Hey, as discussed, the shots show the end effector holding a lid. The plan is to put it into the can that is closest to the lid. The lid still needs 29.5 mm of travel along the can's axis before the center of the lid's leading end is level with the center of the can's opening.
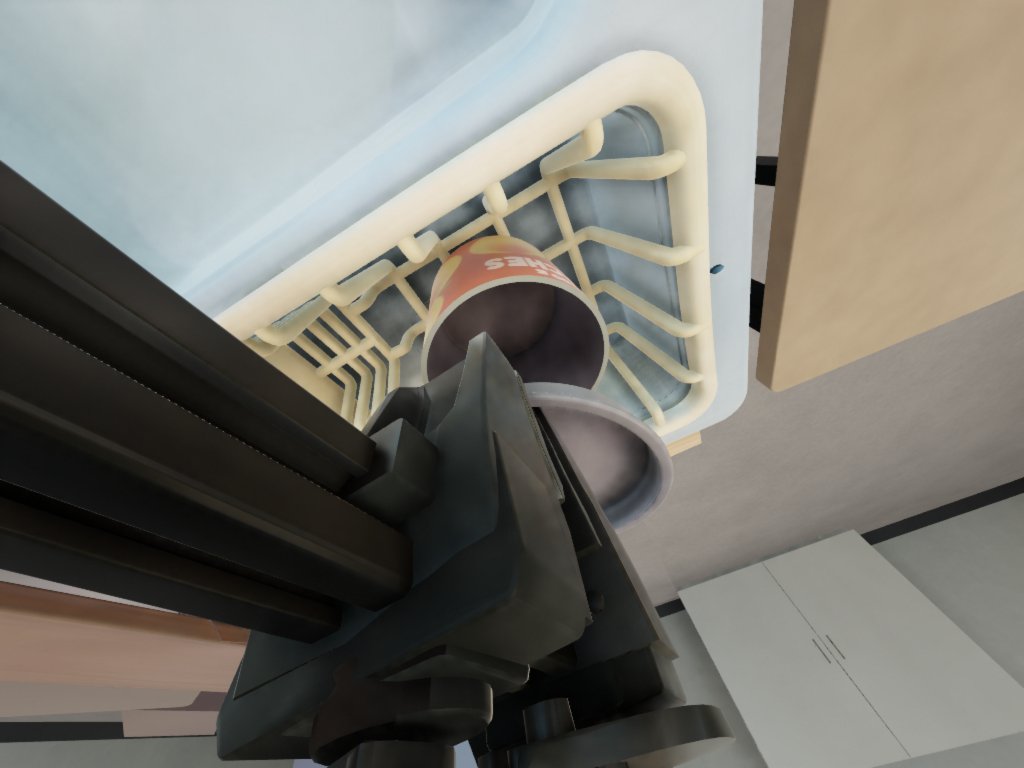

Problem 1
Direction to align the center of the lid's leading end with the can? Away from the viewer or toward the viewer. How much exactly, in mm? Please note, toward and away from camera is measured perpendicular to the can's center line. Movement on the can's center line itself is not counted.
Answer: 11.9 mm toward
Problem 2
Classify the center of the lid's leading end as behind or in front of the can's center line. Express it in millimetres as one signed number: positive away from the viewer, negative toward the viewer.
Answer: 11.9
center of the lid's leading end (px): (540, 462)
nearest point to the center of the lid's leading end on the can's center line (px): (539, 433)
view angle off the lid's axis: 53 deg
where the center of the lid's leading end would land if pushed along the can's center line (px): (521, 397)
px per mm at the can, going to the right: 3.0
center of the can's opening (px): (518, 370)
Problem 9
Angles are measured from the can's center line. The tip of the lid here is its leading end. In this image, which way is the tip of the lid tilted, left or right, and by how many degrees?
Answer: Right, 14 degrees
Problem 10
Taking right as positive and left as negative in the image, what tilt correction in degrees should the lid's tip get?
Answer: -14°
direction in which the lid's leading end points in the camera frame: [0.07, -0.63, 0.77]
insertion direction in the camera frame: [-0.17, -0.60, 0.78]
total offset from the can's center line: 12.0 mm
